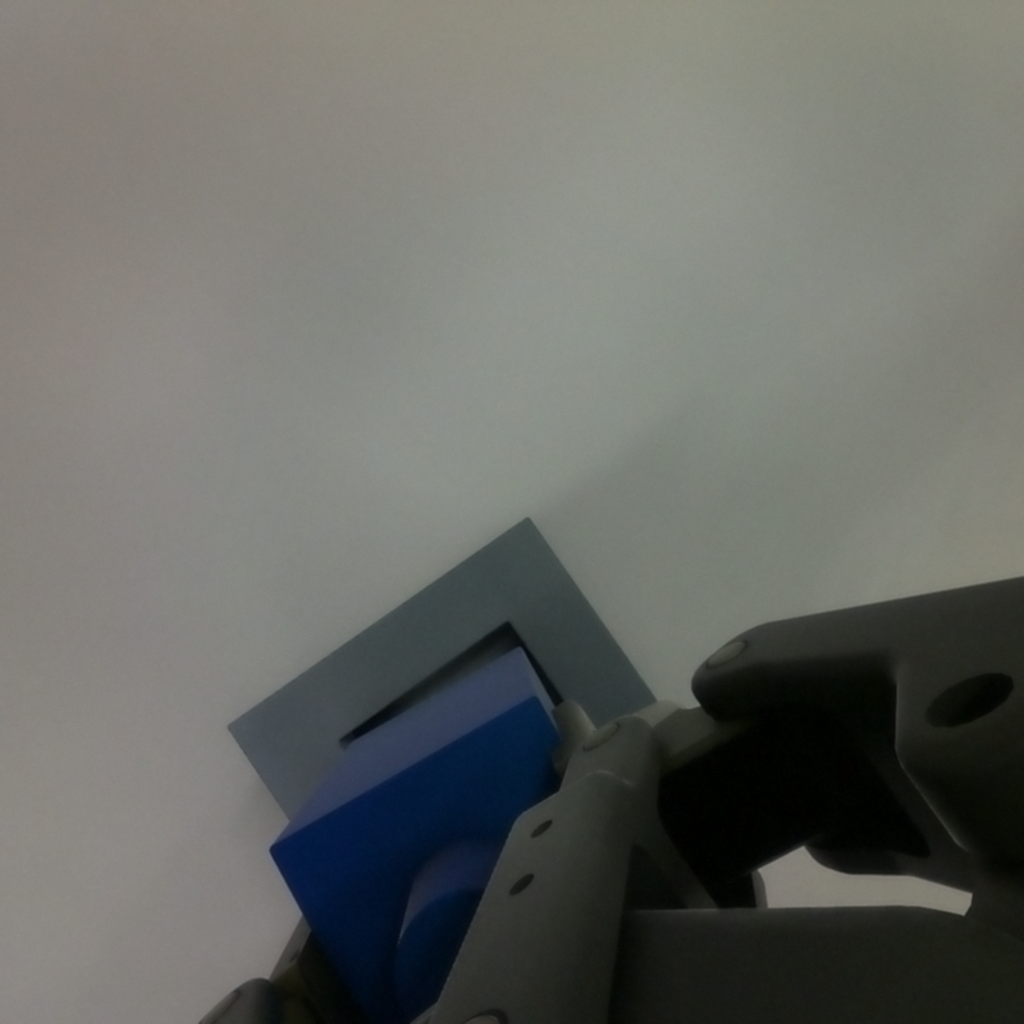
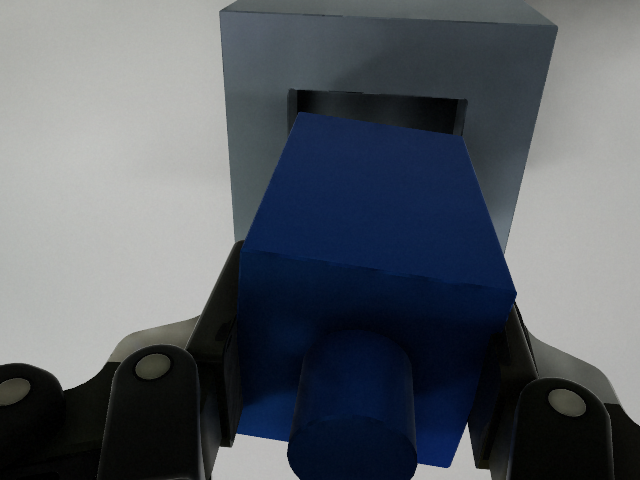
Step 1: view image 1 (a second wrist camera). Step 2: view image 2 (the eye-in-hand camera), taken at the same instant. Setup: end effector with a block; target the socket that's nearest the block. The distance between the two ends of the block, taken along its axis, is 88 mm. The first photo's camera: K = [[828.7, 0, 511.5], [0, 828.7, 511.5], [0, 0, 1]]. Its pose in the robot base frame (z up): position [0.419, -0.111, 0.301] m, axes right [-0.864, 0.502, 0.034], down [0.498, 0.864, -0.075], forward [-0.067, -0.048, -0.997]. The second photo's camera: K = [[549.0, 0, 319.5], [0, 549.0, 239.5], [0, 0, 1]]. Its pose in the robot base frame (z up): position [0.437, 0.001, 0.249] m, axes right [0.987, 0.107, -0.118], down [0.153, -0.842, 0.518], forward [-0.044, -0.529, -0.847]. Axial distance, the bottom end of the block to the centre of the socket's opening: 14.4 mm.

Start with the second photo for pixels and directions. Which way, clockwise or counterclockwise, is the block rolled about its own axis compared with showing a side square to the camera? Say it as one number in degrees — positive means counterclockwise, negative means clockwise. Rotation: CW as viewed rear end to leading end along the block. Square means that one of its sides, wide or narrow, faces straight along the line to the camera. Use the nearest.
-6
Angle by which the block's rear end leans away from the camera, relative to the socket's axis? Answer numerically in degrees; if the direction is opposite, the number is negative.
0
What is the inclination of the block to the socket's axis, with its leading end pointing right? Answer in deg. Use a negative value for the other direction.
-1
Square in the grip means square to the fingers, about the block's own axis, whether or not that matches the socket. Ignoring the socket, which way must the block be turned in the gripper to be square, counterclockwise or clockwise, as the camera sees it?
It must be turned counterclockwise in the gripper.
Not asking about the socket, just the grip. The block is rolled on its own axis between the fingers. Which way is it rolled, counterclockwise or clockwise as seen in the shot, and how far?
Clockwise, 6°
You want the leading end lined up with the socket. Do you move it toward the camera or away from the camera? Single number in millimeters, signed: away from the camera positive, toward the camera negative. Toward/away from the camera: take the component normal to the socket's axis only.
0
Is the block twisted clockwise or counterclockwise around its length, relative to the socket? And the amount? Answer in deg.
clockwise, 6°
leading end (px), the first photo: (483, 779)
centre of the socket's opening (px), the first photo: (482, 766)
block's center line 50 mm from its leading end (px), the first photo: (479, 858)
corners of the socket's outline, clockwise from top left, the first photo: (336, 740), (508, 619), (627, 791), (456, 917)
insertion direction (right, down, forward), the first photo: [-0.03, 0.07, 1.00]
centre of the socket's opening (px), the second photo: (369, 176)
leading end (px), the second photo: (366, 197)
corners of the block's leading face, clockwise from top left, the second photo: (298, 110), (463, 135), (426, 272), (283, 249)
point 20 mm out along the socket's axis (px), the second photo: (366, 206)
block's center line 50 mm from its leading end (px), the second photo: (360, 304)
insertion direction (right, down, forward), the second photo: [0.12, -0.52, 0.85]
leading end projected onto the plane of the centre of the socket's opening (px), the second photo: (369, 176)
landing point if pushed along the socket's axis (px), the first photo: (483, 765)
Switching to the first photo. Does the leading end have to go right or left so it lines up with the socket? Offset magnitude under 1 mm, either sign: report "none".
none
